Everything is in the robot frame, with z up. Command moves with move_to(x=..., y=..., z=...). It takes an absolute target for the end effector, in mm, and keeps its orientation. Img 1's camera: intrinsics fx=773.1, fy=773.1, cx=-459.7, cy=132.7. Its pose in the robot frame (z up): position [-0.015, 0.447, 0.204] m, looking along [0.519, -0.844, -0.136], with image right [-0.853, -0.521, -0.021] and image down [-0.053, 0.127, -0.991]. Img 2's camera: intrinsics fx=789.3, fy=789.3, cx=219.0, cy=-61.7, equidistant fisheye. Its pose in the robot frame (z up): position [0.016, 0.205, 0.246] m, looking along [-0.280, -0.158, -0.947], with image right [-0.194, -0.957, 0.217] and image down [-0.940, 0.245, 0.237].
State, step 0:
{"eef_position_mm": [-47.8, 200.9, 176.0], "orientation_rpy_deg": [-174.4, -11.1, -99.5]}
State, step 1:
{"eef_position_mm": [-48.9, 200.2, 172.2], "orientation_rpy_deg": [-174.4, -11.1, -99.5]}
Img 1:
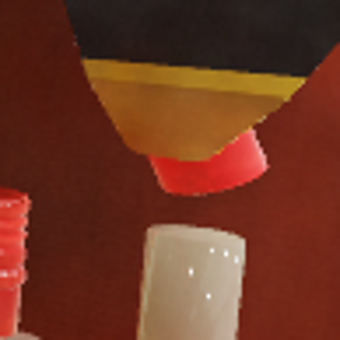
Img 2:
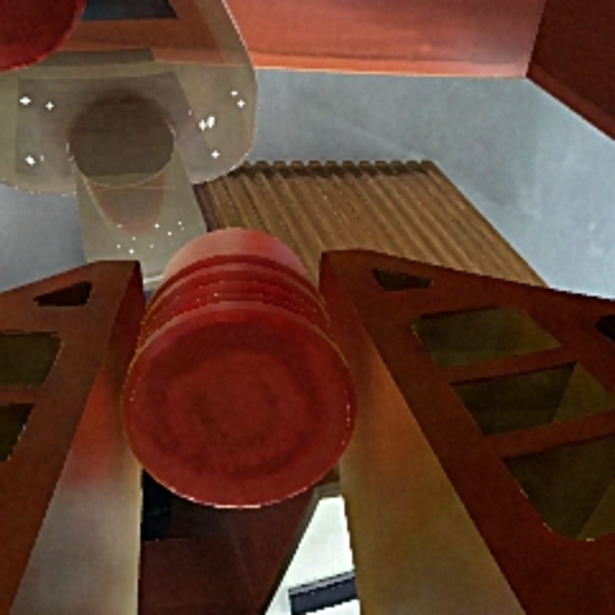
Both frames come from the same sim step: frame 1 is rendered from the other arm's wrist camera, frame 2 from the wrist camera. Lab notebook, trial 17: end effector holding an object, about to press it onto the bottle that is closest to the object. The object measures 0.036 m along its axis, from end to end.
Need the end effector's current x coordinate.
-48.9 mm
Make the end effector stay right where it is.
move_to(x=-48.9, y=200.2, z=172.2)
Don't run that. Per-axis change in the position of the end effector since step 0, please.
[-1.1, -0.7, -3.8]
